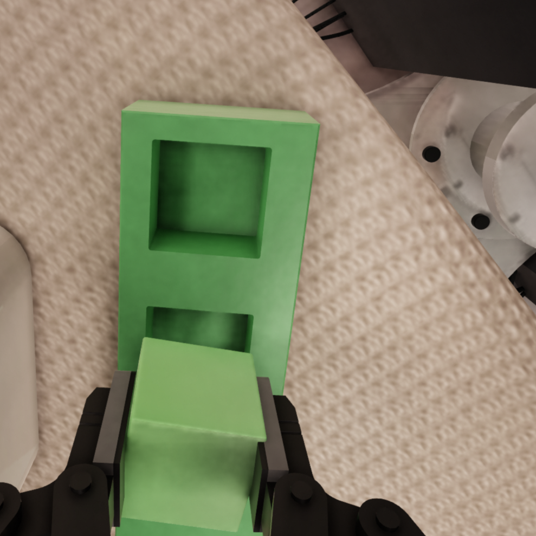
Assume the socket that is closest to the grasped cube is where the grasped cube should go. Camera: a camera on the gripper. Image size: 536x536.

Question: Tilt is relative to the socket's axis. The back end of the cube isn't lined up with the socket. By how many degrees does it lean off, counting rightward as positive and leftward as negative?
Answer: +4°

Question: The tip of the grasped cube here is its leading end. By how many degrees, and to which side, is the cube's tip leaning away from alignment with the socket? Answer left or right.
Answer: 4 degrees, left

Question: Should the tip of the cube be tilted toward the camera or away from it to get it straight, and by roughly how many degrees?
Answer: Away from the camera, 3°

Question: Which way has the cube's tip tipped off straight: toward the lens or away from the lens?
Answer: Toward the lens, by 3°.

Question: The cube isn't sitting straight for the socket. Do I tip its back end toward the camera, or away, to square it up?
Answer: Toward

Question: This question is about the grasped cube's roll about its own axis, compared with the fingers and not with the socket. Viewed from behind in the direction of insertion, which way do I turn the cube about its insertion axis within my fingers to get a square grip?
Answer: Anticlockwise

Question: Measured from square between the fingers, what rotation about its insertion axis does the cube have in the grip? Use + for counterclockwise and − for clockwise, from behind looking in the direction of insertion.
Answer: -7°

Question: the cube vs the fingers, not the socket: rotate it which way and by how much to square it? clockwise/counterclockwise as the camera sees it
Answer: counterclockwise, 7°

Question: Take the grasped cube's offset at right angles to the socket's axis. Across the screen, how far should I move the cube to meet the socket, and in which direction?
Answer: 2 mm to the right

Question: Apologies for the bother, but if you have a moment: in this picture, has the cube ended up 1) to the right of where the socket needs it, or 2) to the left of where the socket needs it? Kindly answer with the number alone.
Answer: 2

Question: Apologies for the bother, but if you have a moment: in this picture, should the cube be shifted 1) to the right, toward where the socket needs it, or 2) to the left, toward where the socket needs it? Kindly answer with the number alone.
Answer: 1

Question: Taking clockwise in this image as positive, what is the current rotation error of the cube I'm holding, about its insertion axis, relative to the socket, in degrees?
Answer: +7°

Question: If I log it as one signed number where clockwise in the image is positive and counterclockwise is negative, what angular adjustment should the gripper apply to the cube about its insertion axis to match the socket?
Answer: -7°

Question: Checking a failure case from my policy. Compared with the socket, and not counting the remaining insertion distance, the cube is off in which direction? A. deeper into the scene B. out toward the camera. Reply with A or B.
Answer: A

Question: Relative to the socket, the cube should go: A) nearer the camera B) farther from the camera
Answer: A
